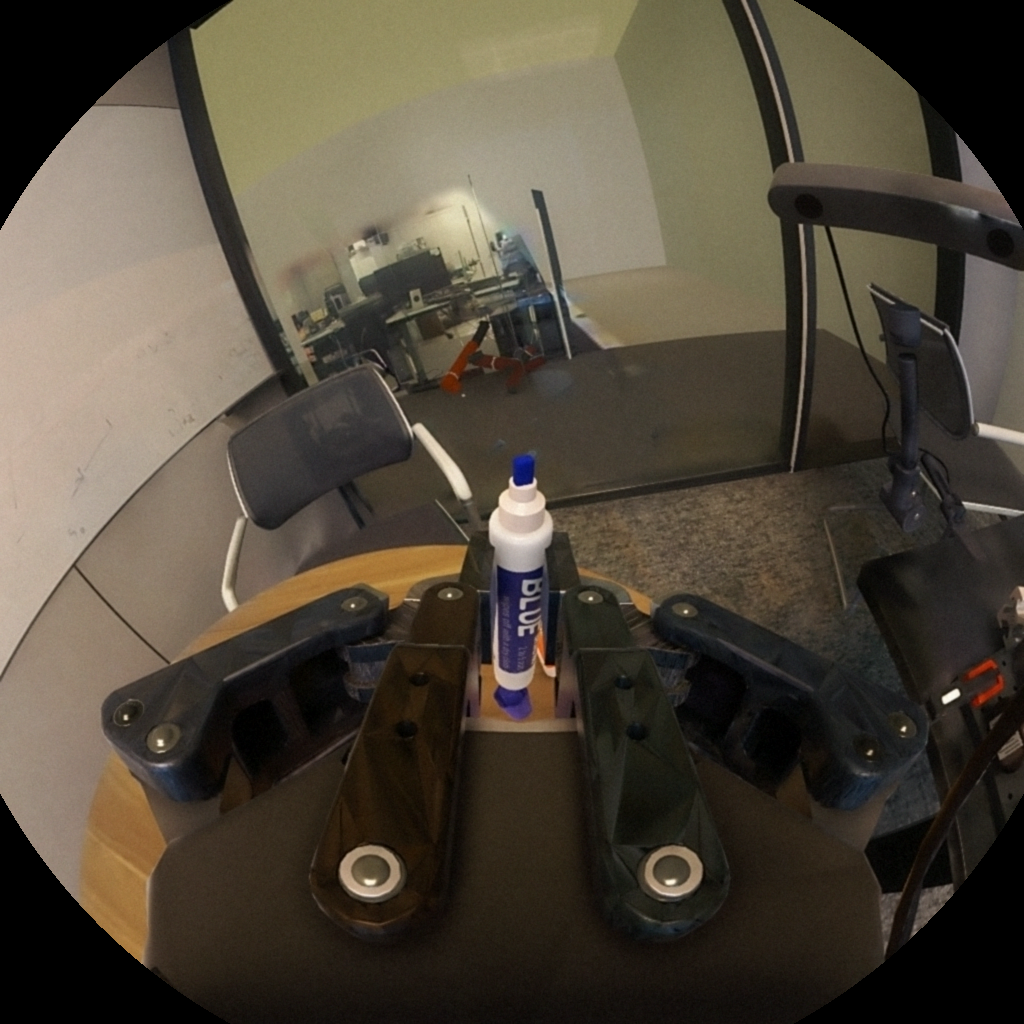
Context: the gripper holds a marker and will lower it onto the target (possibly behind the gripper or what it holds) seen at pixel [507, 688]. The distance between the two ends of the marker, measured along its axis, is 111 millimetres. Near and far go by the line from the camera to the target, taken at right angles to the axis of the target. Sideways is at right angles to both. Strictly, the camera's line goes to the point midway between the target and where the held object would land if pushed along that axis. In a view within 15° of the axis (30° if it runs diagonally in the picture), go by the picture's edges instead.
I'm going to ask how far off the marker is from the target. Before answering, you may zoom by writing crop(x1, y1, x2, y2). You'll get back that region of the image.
crop(440, 600, 600, 760)
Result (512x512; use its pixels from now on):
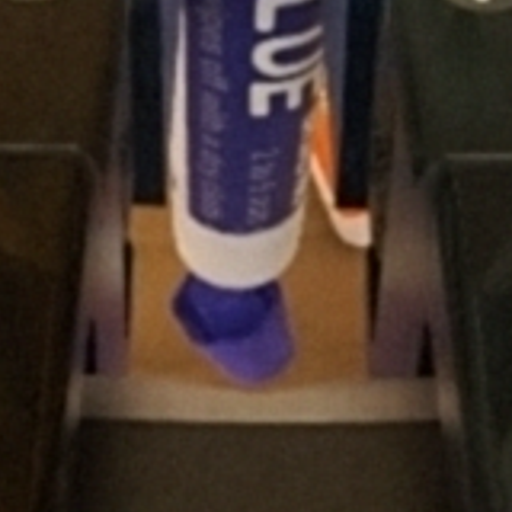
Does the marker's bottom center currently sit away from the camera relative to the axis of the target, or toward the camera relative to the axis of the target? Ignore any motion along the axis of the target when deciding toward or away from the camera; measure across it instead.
toward
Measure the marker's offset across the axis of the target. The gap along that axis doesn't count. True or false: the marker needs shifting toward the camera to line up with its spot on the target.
False
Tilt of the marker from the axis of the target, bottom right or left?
left
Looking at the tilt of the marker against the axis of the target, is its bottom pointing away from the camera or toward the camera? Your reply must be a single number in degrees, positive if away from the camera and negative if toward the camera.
10
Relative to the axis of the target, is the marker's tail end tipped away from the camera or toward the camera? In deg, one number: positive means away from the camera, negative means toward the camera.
-10
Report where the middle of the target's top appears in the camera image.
(216, 284)
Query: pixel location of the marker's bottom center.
(236, 234)
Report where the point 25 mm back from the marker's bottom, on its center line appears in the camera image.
(241, 146)
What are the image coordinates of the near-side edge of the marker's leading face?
(264, 284)
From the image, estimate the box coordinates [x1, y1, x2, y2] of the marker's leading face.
[175, 181, 298, 289]
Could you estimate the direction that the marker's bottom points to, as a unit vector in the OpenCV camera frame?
[-0.02, 0.75, 0.66]
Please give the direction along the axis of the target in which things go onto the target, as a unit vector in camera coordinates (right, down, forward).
[0.25, 0.76, 0.60]
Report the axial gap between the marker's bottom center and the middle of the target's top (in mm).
40.9
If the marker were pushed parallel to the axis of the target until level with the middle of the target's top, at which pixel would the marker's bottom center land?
(299, 347)
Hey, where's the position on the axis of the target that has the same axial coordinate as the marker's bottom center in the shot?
(143, 164)
